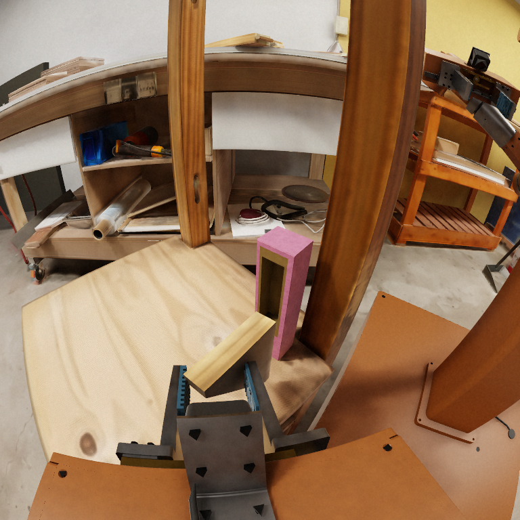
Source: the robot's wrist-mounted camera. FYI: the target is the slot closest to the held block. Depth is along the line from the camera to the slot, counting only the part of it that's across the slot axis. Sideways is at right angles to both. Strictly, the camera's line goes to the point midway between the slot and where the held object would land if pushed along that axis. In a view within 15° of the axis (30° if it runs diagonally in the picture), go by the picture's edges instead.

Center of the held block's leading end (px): [263, 348]
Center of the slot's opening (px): [269, 297]
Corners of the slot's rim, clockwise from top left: [262, 256], [284, 267], [276, 330], [258, 320]
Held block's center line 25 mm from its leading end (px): [245, 367]
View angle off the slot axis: 53°
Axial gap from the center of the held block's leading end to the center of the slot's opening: 38.3 mm
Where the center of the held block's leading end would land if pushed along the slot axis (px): [288, 322]
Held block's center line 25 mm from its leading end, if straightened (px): [244, 367]

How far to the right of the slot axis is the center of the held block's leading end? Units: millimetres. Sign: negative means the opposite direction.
28.5

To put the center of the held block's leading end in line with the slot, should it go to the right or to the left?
Left

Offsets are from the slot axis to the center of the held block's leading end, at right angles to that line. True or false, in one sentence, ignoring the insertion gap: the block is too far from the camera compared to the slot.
True, it is too far from the camera.

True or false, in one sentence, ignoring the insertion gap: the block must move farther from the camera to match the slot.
False, it must not move farther from the camera.

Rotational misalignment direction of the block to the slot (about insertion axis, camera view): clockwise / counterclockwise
counterclockwise

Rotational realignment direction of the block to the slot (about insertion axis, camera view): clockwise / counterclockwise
clockwise

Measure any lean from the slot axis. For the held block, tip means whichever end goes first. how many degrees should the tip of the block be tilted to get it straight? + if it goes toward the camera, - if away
+4°

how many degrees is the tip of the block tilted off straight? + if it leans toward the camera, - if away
-4°
